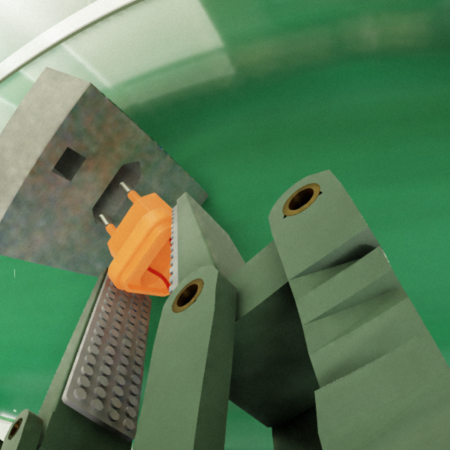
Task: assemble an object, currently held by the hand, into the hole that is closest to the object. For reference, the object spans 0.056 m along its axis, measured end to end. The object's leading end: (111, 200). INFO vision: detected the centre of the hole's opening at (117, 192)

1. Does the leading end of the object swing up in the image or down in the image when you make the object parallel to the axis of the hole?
down

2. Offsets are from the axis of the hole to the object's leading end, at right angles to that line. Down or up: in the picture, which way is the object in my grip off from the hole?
down

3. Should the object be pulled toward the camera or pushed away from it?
pushed

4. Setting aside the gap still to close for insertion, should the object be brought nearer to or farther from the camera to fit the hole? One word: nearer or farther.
farther

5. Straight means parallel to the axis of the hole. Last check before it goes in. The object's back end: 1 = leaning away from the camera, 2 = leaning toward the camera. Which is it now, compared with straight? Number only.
2

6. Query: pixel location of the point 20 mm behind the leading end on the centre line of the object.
(133, 225)

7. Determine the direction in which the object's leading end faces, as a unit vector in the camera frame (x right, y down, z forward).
[-0.52, -0.64, 0.56]

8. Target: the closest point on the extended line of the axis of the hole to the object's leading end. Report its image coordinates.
(120, 195)

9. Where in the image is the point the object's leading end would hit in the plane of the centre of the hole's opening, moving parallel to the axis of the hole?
(108, 198)

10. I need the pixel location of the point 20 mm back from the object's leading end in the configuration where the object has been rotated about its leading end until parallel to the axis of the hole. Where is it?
(139, 223)
